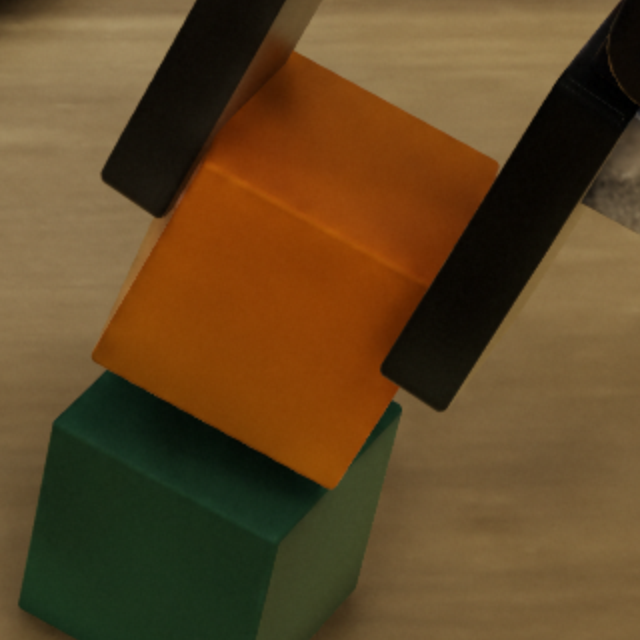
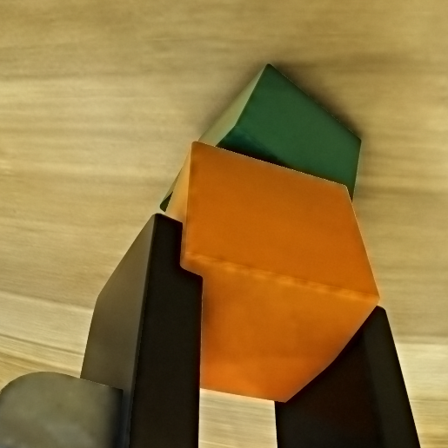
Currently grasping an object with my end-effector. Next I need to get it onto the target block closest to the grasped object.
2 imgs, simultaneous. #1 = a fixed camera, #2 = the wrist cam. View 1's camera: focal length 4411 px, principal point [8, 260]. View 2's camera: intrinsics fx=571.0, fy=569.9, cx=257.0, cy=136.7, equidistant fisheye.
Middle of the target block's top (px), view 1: [230, 412]
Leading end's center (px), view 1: [238, 356]
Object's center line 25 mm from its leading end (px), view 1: [355, 165]
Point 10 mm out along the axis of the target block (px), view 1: [247, 335]
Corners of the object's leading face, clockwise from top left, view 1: [149, 225], [381, 351], [332, 494], [87, 361]
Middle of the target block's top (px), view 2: [250, 213]
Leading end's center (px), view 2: [243, 223]
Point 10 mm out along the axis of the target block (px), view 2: [235, 251]
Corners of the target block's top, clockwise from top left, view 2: [235, 124], [352, 218], [262, 285], [156, 208]
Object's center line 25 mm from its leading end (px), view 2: [250, 340]
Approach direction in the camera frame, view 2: [0.23, -0.52, 0.82]
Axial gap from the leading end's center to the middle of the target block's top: 5 mm
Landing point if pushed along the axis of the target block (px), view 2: [251, 204]
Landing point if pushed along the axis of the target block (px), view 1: [229, 396]

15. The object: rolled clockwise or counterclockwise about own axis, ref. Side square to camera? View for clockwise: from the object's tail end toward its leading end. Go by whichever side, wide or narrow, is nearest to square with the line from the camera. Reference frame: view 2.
Clockwise

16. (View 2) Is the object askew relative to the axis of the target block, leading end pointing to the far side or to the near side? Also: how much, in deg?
Far side, 6°

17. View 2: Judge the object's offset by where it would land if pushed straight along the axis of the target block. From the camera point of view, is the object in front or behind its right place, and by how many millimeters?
In front, 2 mm

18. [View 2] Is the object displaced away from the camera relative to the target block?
No

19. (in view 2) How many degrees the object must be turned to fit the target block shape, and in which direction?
16° clockwise

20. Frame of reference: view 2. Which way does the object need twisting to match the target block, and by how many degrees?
Clockwise, 16°

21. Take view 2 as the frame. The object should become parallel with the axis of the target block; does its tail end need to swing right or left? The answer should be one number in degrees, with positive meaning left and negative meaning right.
15

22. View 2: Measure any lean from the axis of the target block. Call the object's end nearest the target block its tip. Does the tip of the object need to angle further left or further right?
Further right

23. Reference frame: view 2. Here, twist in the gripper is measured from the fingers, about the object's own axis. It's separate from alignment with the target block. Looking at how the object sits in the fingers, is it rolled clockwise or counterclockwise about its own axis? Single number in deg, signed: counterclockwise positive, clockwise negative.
11
